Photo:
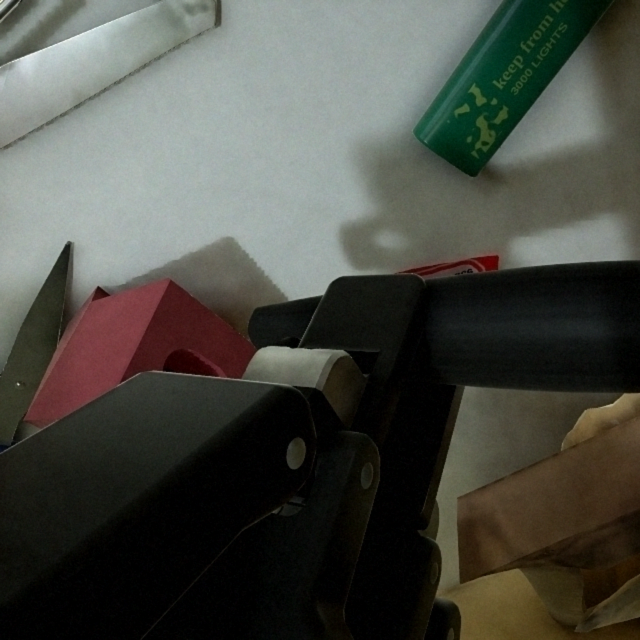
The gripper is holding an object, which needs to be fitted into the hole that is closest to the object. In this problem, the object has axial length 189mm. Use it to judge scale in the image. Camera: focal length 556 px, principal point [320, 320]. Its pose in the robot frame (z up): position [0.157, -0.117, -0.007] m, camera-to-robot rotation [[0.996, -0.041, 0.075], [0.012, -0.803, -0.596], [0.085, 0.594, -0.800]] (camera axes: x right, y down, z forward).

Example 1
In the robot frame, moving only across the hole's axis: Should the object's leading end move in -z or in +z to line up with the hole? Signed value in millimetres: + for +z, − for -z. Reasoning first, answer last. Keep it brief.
Move down in the image ≈ 10.2 mm, along [0.09, -0.76, 0.64]
Move away from the camera ≈ -1.5 mm, along [0.68, -0.42, -0.60]
z: 10.2 × 0.64 + -1.5 × -0.6 = 7.4 mm
Answer: 7.4
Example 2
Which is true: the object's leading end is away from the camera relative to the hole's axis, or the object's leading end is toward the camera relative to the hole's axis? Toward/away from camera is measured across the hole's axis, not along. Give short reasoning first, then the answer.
Leading end at [264, 336], hole at [198, 383]
Gap along the axis ≈ 27.3 mm
Pushed straight in, it lands at [198, 347]
Its miss has a component of 4.2 px away from the camera
Scale that way ≈ 2.77 px/mm
Offset = 4.2 / 2.77 = 1.5 mm
Answer: away
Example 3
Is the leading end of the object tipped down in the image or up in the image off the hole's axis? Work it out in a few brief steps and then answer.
Leading end at [264, 336]
50 mm back along its center line: [451, 332]
If it were straight, that would be at [438, 306]
The difference has a component of 26.7 px down in the image
At about 4.79 px/mm, that's 26.7 / 4.79 = 5.6 mm
Its rear end leans asin(5.6 / 50) = 6° that way, so its leading end points up in the image
Answer: up
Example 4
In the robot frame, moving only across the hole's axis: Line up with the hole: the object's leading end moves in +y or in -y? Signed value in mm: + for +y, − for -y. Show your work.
Move down in the image ≈ 10.2 mm, along [0.09, -0.76, 0.64]
Move away from the camera ≈ -1.5 mm, along [0.68, -0.42, -0.60]
y: 10.2 × -0.76 + -1.5 × -0.42 = -7.1 mm
Answer: -7.1
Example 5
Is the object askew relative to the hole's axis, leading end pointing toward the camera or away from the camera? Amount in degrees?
7° toward
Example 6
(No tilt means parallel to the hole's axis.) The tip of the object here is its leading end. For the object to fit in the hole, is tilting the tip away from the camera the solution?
Yes
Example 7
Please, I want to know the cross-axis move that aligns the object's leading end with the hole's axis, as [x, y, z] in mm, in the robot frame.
[-0.1, -7.1, 7.4]
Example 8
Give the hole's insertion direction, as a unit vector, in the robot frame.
[-0.73, -0.49, -0.48]
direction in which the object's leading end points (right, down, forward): [-0.85, 0.03, 0.53]
